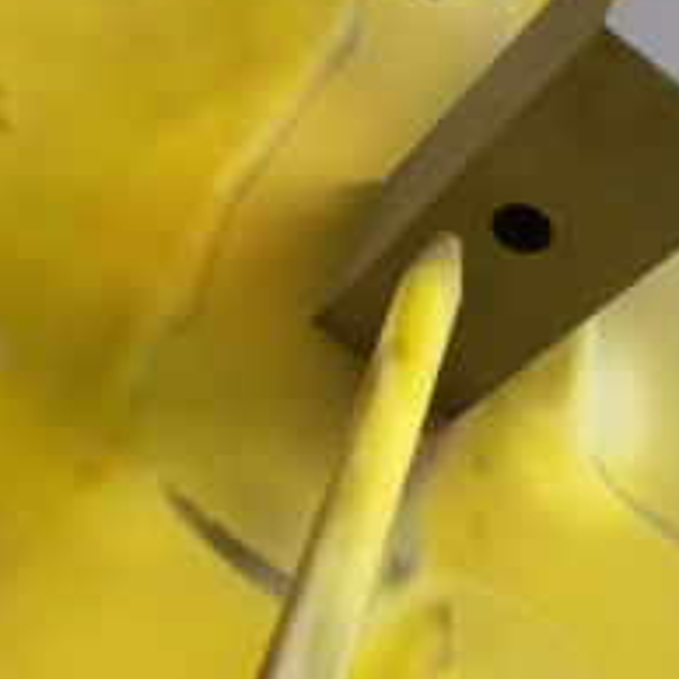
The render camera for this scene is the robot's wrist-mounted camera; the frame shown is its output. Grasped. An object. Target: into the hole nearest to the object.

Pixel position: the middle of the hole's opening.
(521, 229)
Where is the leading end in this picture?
(446, 243)
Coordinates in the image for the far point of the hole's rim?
(511, 250)
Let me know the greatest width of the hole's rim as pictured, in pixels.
63 px
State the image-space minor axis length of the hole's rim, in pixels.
48 px
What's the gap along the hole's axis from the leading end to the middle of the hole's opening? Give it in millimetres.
15.6 mm
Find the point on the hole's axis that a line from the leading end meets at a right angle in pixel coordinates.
(489, 302)
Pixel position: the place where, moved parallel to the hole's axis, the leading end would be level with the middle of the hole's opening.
(481, 170)
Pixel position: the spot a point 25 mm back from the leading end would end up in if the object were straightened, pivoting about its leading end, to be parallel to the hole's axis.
(384, 373)
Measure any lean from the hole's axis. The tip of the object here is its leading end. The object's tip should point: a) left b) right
b
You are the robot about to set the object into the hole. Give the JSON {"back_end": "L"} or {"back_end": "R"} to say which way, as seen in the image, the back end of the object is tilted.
{"back_end": "R"}
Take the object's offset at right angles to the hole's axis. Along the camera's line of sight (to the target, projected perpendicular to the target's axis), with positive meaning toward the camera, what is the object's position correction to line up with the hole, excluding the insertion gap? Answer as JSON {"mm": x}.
{"mm": -7.0}
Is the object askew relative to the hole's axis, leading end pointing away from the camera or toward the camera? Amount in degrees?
away, 10 deg
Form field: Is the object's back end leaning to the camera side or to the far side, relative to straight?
The back end leans 10° to the camera side.
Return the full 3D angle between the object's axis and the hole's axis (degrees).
11 deg
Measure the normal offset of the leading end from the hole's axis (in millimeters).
11.1 mm
